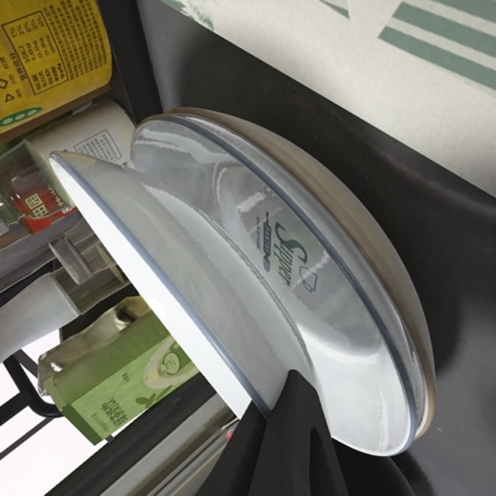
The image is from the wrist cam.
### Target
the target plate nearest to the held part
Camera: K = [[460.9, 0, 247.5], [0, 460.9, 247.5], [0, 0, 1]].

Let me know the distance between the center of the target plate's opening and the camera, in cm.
23.5 cm

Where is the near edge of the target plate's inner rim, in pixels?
(319, 245)

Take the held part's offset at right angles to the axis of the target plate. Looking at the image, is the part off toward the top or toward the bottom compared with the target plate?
It's off toward the top of the image.

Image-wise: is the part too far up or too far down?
Too far up

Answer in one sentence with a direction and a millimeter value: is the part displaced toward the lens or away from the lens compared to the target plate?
It is displaced 33.3 mm toward the lens.

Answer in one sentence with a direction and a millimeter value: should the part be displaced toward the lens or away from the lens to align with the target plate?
It should be displaced 33.3 mm away from the lens.

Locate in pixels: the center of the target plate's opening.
(245, 298)

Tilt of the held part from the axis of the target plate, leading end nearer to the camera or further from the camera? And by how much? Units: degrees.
Nearer, 6 degrees

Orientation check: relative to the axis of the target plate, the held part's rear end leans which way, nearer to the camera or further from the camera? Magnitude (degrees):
Further, 6 degrees

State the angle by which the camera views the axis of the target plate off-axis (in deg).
72 degrees

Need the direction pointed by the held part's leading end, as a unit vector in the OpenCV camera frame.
[0.76, -0.59, 0.28]

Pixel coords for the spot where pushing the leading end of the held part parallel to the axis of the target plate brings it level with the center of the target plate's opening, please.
(253, 271)

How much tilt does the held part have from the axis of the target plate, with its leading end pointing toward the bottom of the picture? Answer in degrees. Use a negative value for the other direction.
0

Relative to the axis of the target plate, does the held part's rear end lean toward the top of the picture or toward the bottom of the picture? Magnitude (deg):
0 degrees

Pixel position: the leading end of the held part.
(236, 284)

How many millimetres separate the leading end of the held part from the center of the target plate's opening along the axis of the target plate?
10.1 mm
